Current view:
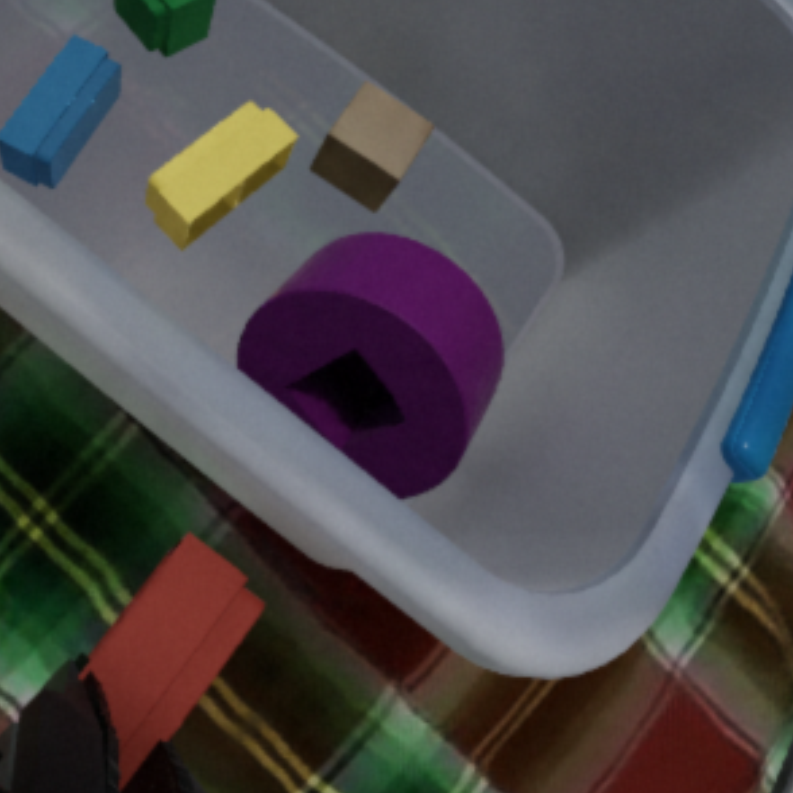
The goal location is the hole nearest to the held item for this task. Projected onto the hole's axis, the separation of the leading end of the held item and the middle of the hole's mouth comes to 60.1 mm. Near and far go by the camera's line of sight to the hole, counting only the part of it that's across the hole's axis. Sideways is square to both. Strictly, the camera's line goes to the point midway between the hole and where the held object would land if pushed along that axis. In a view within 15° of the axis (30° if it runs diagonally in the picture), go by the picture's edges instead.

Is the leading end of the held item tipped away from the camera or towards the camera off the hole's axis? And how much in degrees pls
18.6 degrees towards
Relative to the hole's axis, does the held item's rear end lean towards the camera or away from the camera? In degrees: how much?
18.6 degrees away
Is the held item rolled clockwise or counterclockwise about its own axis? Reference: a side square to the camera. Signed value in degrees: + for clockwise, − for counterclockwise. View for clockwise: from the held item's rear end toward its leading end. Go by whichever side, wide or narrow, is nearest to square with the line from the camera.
5.6
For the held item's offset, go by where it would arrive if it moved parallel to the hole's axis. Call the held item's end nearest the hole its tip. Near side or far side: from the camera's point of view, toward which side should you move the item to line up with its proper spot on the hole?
Far side
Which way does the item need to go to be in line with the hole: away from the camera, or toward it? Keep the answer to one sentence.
It needs to go away from the camera.
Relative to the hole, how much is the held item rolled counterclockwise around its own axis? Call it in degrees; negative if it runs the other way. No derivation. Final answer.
15.3
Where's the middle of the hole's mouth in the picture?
[346, 402]
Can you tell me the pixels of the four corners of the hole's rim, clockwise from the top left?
[285, 387], [355, 348], [410, 418], [337, 451]
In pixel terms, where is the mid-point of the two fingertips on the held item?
[98, 697]
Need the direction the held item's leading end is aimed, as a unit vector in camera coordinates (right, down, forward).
[0.58, -0.72, 0.38]
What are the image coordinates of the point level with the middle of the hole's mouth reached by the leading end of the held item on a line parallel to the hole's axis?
[353, 392]
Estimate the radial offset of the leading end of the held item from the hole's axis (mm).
4
